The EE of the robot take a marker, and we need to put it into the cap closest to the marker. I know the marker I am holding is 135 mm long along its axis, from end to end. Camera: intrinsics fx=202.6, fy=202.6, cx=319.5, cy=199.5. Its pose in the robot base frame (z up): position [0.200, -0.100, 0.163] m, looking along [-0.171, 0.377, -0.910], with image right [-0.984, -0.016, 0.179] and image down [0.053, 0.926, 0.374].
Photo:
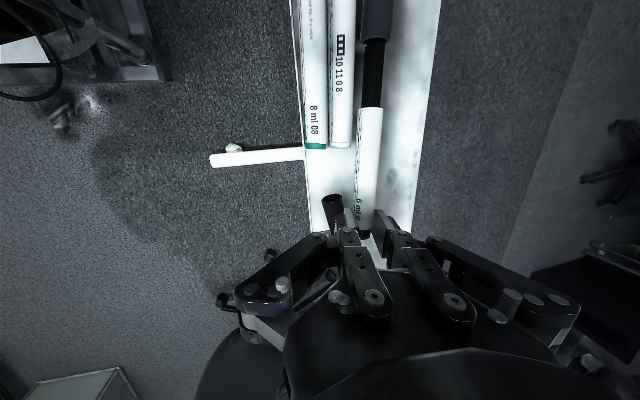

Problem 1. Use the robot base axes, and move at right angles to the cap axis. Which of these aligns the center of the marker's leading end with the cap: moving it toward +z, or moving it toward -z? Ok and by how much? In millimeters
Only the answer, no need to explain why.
-z, 2.5 mm
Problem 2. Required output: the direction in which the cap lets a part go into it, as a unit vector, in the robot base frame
[0.00, -1.00, 0.00]
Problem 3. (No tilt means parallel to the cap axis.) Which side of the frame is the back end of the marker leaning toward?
Right
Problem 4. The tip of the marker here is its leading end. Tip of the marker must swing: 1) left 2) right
2
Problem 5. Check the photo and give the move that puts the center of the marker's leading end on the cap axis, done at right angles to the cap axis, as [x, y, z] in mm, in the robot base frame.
[-0.7, 0.0, -2.5]
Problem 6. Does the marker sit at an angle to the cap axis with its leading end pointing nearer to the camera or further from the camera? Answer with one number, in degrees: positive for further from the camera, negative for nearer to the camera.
8
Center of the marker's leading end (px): (375, 47)
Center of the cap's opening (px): (375, 40)
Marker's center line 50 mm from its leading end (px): (369, 126)
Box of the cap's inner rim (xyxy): [363, 36, 387, 44]
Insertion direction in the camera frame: [0.02, -0.93, -0.38]
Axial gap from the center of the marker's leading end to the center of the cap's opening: 4.2 mm
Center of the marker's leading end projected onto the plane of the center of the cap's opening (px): (375, 39)
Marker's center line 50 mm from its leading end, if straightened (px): (367, 127)
